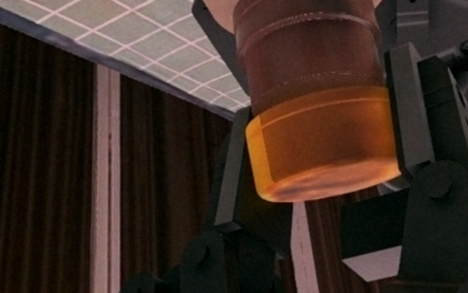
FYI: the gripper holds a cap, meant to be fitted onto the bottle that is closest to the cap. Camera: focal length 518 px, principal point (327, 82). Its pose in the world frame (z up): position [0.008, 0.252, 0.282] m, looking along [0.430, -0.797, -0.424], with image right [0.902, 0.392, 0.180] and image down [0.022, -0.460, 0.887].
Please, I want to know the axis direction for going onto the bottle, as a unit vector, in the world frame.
[0.00, 0.00, -1.00]

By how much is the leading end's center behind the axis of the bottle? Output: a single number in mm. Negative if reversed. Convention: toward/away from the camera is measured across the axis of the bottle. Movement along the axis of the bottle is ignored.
0.0

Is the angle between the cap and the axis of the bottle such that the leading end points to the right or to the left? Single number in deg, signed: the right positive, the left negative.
-2

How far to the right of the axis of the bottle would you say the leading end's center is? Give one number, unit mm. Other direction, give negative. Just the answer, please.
+0.5

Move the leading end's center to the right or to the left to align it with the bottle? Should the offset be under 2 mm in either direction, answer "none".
none

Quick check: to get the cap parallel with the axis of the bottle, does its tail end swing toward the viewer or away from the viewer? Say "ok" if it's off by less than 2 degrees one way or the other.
toward

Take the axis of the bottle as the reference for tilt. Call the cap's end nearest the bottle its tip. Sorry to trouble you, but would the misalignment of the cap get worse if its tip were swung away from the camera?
No

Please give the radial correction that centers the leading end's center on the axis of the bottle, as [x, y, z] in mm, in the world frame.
[-0.4, -0.3, 0.0]

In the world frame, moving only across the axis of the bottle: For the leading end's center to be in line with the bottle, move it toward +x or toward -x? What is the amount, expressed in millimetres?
-x, 0.4 mm

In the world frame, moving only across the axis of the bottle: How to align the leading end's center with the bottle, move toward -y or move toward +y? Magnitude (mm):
-y, 0.3 mm
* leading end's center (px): (324, 118)
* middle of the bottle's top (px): (319, 104)
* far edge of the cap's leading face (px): (328, 138)
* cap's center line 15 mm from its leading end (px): (337, 176)
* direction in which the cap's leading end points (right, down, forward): [-0.21, -0.91, 0.36]
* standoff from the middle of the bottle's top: 3.8 mm
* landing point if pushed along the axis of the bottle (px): (321, 104)
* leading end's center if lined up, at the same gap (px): (322, 118)
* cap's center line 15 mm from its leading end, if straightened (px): (335, 175)
